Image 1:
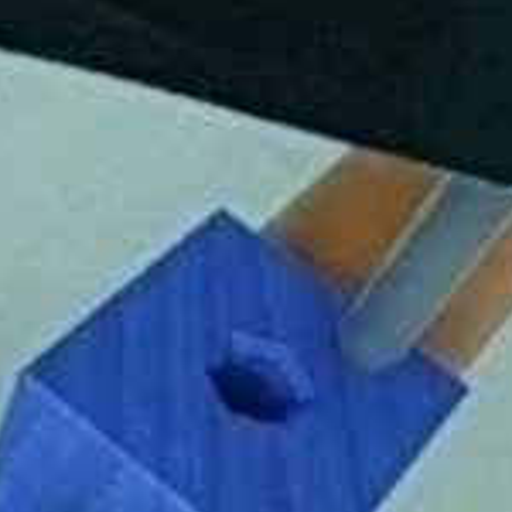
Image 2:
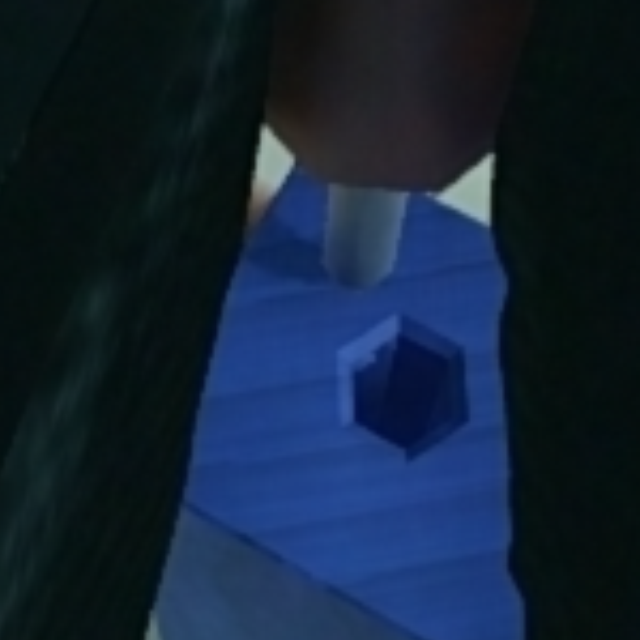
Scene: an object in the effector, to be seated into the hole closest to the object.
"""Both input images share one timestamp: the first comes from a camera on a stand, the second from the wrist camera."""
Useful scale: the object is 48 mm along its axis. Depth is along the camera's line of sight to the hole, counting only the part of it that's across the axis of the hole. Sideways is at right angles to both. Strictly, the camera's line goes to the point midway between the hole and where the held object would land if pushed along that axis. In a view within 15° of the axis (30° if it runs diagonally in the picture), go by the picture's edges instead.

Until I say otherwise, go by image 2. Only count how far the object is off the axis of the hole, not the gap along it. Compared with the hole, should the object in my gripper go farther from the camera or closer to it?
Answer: It should go closer to the camera.
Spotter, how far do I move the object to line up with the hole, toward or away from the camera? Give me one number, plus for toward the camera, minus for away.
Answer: +5.3 mm
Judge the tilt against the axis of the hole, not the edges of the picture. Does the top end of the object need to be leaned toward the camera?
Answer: Yes
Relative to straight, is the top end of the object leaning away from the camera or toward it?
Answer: It leans 2 degrees away from the camera.
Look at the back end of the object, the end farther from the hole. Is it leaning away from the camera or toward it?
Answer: Away
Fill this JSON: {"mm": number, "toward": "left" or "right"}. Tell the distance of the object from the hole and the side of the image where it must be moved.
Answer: {"mm": 4.0, "toward": "right"}
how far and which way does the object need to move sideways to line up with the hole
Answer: 4.0 mm right
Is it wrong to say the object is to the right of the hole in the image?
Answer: Yes
